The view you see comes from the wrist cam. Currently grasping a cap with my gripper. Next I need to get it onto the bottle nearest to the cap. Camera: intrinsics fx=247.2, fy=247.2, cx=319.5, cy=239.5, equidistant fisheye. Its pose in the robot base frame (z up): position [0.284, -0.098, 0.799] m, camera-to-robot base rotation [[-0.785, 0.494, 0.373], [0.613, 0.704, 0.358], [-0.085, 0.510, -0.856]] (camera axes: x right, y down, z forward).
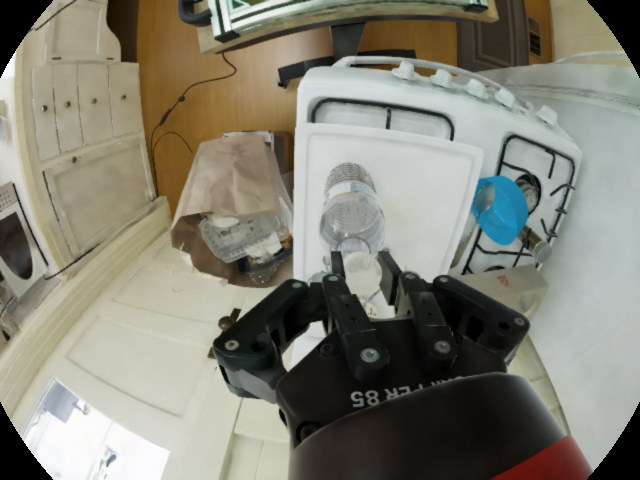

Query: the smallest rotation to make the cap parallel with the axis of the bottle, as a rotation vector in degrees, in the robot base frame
[-16, 19, 0]

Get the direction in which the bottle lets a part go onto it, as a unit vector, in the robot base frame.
[0.00, 0.00, -1.00]

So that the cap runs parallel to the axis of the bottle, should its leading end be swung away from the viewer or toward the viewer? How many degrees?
24° toward

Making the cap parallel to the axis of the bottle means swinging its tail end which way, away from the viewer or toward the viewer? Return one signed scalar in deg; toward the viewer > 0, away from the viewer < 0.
-24

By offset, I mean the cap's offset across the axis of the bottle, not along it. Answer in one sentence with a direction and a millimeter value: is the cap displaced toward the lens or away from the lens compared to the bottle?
It is displaced 3.0 mm toward the lens.

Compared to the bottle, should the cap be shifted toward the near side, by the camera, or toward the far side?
Toward the far side, 3.0 mm.

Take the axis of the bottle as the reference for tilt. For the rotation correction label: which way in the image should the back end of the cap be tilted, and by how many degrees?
Left, 8°

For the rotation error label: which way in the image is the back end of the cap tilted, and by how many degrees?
Right, 8°

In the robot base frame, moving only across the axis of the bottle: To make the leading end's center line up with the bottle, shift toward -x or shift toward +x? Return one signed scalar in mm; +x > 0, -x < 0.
4.5

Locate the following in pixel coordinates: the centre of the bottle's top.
(353, 260)

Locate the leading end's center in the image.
(358, 270)

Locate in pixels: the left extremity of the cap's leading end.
(339, 272)

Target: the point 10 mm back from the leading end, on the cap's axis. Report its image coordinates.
(361, 274)

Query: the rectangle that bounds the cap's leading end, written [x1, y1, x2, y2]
[339, 251, 378, 289]

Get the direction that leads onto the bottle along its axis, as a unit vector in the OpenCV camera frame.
[0.09, -0.51, 0.86]

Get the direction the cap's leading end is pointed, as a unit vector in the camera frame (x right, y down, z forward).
[-0.01, -0.11, 0.99]

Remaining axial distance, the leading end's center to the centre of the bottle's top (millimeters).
17.6 mm

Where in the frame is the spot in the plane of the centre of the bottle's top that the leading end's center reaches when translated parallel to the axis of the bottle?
(357, 256)

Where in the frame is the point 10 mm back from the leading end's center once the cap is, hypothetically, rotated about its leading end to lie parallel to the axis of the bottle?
(359, 280)

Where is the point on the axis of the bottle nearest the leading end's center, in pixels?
(354, 274)
